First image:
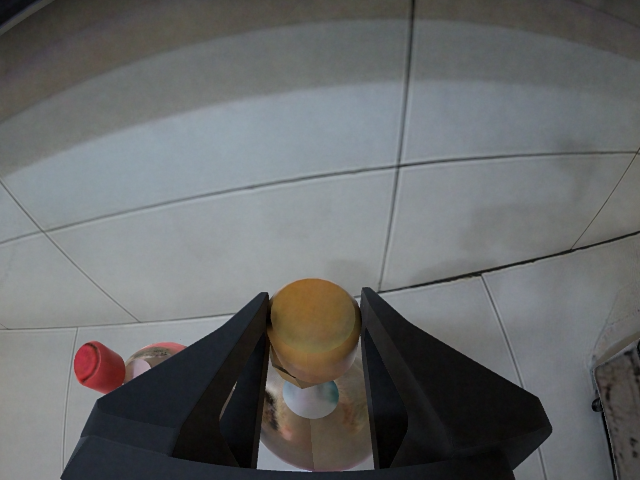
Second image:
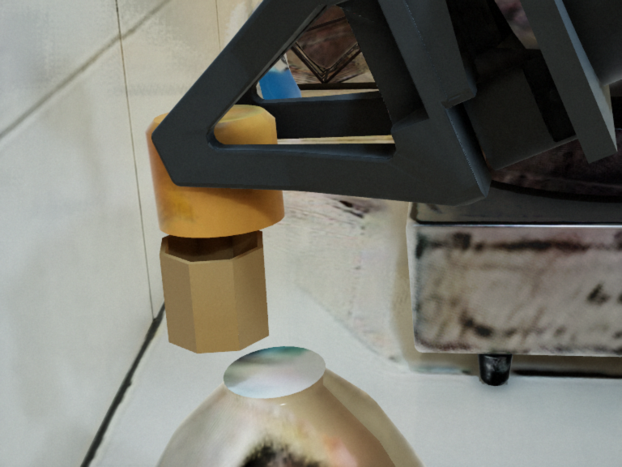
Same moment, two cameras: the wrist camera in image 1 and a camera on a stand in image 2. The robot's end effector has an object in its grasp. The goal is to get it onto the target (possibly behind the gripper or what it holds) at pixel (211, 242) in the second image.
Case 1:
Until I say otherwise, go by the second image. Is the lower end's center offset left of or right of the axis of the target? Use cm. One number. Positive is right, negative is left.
0.31
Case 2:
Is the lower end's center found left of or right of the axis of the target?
right
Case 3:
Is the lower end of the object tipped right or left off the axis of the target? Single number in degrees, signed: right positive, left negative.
1
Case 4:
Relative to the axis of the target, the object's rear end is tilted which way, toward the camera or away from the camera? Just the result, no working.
away
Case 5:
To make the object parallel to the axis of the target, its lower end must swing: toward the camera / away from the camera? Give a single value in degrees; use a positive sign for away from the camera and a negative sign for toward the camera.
6
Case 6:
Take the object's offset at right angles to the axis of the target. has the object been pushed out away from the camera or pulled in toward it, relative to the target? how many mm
pushed out away from the camera, 6.9 mm
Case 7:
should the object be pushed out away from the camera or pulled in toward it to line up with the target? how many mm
pulled in toward the camera, 6.9 mm
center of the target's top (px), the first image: (299, 345)
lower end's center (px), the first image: (316, 344)
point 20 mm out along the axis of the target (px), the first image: (292, 329)
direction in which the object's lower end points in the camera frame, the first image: [-0.03, 0.64, 0.77]
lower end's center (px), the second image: (221, 219)
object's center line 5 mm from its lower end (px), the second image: (220, 201)
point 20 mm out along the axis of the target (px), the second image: (205, 169)
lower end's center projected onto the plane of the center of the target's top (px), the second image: (222, 231)
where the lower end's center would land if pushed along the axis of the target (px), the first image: (316, 347)
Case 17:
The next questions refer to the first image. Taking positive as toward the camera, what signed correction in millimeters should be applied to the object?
-3.1 mm
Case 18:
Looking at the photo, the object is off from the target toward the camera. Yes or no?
Yes
